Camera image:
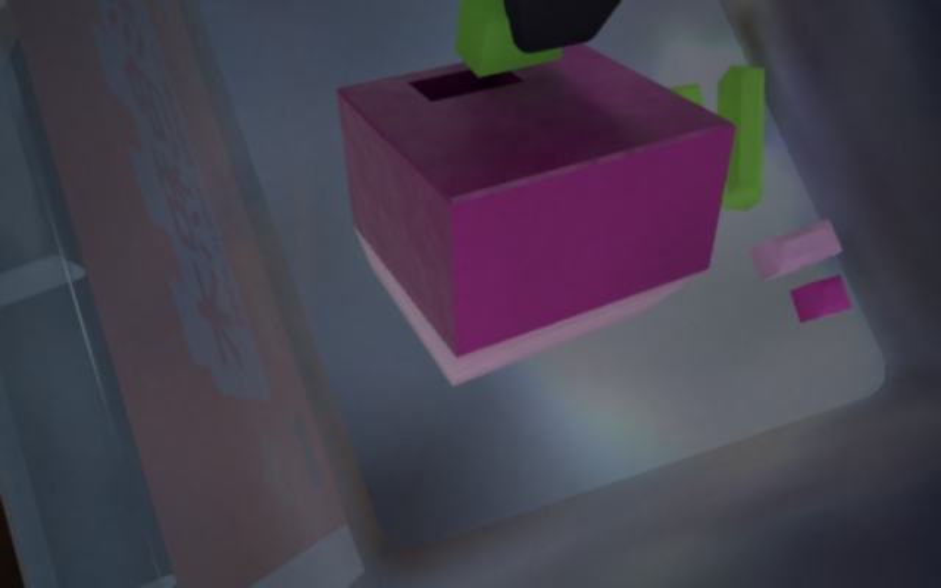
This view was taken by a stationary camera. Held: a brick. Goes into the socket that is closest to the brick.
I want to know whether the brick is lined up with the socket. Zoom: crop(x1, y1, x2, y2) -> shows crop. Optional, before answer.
crop(350, 0, 660, 310)
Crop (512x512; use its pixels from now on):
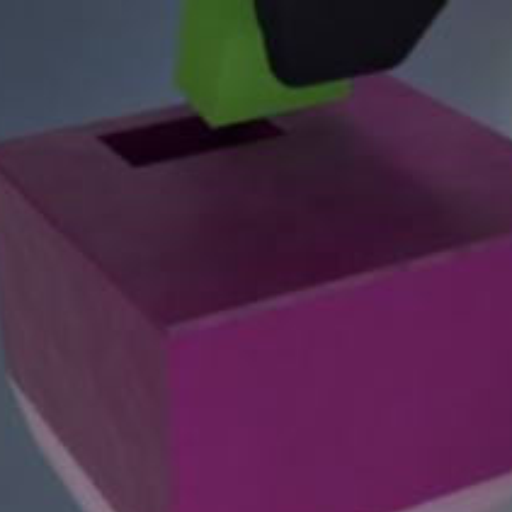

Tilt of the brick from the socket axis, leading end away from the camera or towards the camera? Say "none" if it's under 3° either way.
Away

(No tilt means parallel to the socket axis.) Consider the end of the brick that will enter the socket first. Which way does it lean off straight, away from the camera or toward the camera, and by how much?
Away from the camera, 12°

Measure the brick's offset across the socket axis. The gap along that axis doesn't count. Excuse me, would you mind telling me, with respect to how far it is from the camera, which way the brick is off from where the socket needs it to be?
Too far from the camera

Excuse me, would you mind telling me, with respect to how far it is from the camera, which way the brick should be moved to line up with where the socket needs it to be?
Nearer the camera

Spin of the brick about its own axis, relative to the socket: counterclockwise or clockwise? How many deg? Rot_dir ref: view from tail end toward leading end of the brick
Counterclockwise, 3°

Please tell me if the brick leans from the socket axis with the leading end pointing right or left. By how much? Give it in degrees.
Left, 8°

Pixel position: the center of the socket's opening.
(192, 135)

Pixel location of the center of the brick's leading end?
(260, 91)

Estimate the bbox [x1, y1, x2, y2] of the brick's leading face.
[173, 57, 346, 128]

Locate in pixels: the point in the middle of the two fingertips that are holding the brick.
(310, 52)

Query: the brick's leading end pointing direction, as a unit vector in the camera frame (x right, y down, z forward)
[-0.11, 0.66, 0.74]

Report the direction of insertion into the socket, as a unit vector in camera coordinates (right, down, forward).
[0.02, 0.80, 0.59]

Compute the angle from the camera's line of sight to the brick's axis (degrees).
59°

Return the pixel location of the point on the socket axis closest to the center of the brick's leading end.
(191, 97)

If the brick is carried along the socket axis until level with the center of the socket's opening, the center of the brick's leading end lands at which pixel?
(260, 129)
